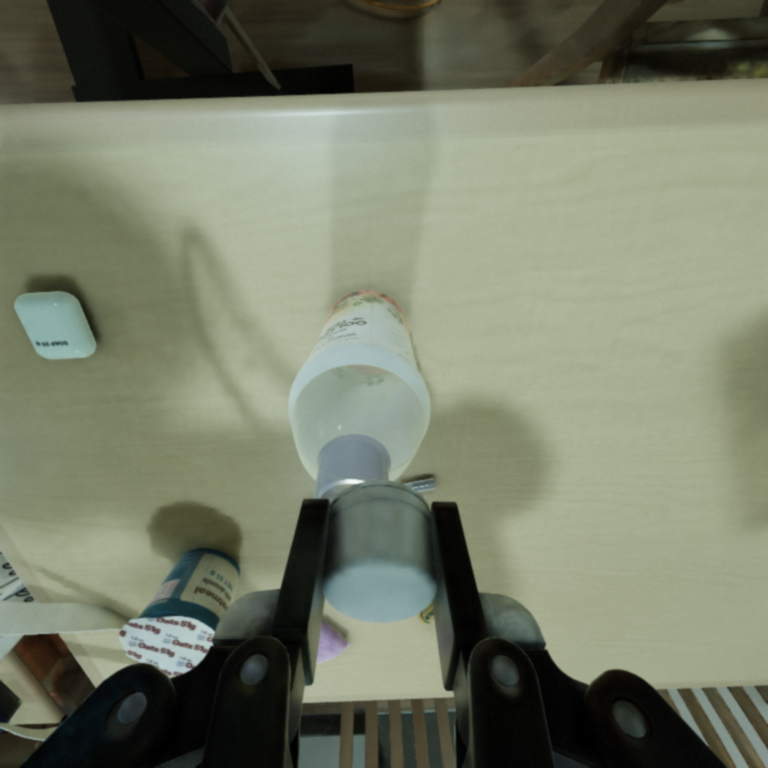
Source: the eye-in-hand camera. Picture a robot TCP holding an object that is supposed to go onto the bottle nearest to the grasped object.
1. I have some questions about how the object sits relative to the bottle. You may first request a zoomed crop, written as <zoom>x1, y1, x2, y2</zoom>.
<zoom>260, 390, 500, 630</zoom>
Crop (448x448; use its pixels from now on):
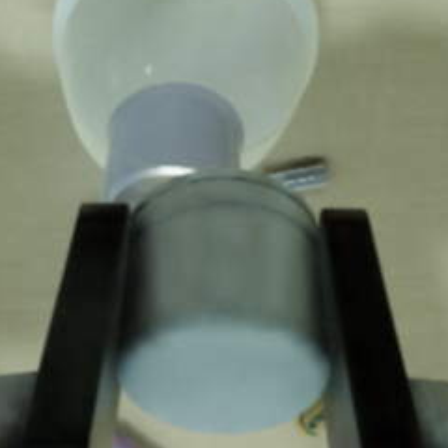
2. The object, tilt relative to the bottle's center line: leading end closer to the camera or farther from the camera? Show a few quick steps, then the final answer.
If it were straight, the object would be seen about 45° from end-on
It's seen about 52° from end-on
Its tail end leans 52 - 45 = 7° farther from the camera, so its leading end points closer to the camera
Answer: Closer
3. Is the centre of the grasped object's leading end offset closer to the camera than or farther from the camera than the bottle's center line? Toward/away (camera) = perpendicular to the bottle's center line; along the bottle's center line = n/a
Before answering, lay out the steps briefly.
Leading end at (221, 233), bottle at (171, 224)
Gap along the axis ≈ 3.6 mm
Pushed straight on, it lands at (221, 217)
Its miss has a component of 8.4 px closer to the camera
Scale that way ≈ 4.45 px/mm
Offset = 8.4 / 4.45 = 1.9 mm
Answer: Closer
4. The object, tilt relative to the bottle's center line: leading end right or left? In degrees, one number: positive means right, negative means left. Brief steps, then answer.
Leading end at (221, 233)
20 mm back along its center line: (219, 353)
If it were straight, that would be at (222, 343)
The difference has a component of 1.6 px left
At about 7.22 px/mm, that's 1.6 / 7.22 = 0.2 mm
Its tail end leans asin(0.2 / 20) = 1° that way, so its leading end points right
Answer: 1
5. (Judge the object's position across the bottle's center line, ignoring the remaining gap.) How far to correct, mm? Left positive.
8.5 mm
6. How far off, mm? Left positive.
-8.5 mm
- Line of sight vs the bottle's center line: 45°
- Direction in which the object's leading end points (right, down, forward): [0.00, -0.52, 0.85]
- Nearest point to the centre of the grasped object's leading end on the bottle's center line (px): (169, 240)
